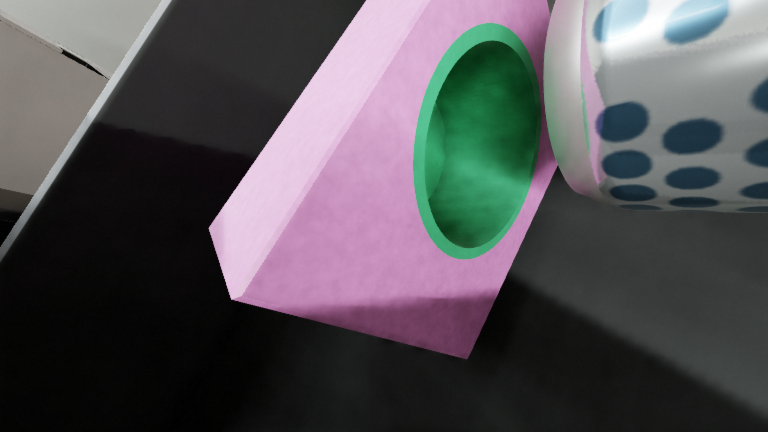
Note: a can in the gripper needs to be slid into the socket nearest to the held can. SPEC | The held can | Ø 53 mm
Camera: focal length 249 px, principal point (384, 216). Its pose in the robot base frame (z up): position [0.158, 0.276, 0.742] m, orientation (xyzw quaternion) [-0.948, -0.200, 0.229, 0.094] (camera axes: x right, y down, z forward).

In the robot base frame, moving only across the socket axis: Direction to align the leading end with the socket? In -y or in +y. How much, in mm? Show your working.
Move down in the image ≈ 13.3 mm, along [0.21, -0.81, -0.54]
Move away from the camera ≈ -7.2 mm, along [0.30, 0.58, -0.76]
y: 13.3 × -0.81 + -7.2 × 0.58 = -14.9 mm
Answer: 14.9 mm -y
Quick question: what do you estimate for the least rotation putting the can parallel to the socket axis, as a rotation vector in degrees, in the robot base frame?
[3, 6, -8]
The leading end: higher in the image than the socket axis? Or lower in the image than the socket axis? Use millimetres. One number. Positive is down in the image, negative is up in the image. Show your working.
Leading end at (582, 96), socket at (492, 155)
Gap along the axis ≈ 17.2 mm
Pushed straight in, it lands at (509, 105)
Its miss has a component of 49.0 px up in the image
Scale that way ≈ 3.69 px/mm
Offset = 49.0 / 3.69 = 13.3 mm
Answer: -13.3
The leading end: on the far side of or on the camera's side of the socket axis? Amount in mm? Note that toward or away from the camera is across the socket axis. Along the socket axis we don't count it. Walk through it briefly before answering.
Leading end at (582, 96), socket at (492, 155)
Gap along the axis ≈ 17.2 mm
Pushed straight in, it lands at (509, 105)
Its miss has a component of 13.0 px away from the camera
Scale that way ≈ 1.81 px/mm
Offset = 13.0 / 1.81 = 7.2 mm
Answer: 7.2 mm to the far side
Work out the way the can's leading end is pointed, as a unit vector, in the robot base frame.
[-0.88, -0.14, -0.46]
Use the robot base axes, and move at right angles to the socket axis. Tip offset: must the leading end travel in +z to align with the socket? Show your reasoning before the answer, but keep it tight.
Move down in the image ≈ 13.3 mm, along [0.21, -0.81, -0.54]
Move away from the camera ≈ -7.2 mm, along [0.30, 0.58, -0.76]
z: 13.3 × -0.54 + -7.2 × -0.76 = -1.7 mm
Answer: no
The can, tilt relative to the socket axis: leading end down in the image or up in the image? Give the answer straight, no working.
down
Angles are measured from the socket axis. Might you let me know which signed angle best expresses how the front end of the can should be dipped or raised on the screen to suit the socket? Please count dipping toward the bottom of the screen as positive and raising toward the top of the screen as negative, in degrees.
-10°
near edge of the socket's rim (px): (424, 165)
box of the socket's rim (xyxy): [424, 41, 536, 248]
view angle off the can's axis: 75°
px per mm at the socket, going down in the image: 3.6
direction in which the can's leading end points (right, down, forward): [-0.59, -0.04, 0.80]
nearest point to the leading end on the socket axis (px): (561, 157)
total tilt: 10°
